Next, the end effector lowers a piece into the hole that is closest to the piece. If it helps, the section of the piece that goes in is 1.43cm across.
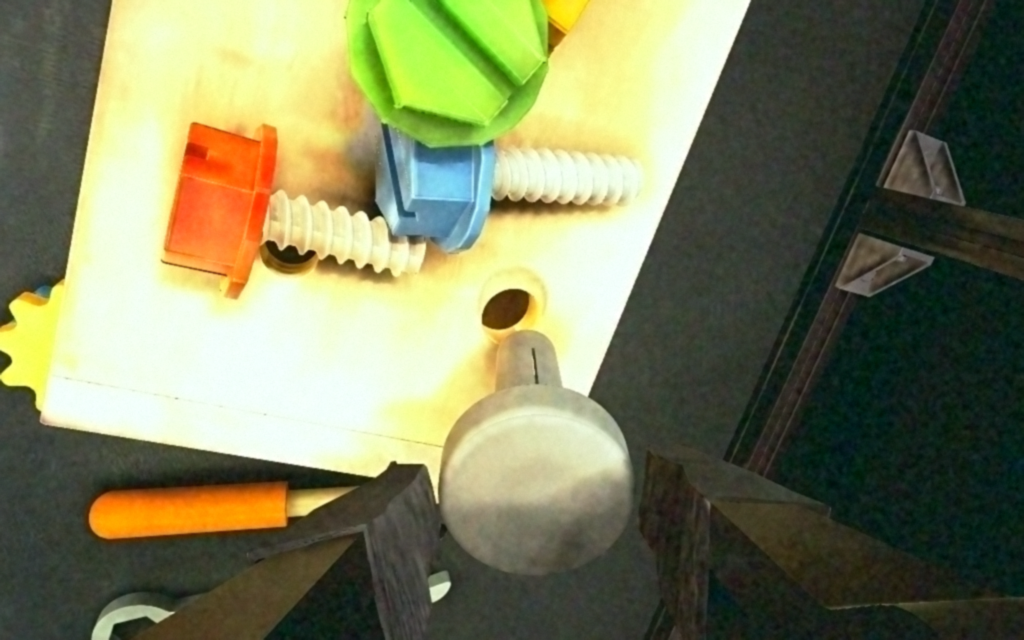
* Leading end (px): (526, 356)
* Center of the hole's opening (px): (511, 318)
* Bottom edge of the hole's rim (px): (511, 346)
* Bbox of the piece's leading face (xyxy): [496, 328, 555, 382]
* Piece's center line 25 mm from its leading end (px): (530, 408)
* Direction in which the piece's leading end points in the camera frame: [-0.01, -0.38, 0.93]
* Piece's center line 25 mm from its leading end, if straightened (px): (558, 405)
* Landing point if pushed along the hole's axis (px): (513, 336)
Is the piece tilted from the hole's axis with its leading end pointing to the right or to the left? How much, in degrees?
13° right
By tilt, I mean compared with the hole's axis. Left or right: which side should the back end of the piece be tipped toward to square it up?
Right
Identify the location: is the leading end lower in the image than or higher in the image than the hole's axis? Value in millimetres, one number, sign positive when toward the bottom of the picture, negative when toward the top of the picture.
+5.1
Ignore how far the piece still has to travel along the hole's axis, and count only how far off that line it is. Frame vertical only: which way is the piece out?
Toward the bottom
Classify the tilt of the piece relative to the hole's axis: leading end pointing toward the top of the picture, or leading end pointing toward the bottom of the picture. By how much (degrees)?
1° up
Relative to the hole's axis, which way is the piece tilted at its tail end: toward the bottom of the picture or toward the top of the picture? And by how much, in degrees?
1° down
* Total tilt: 13°
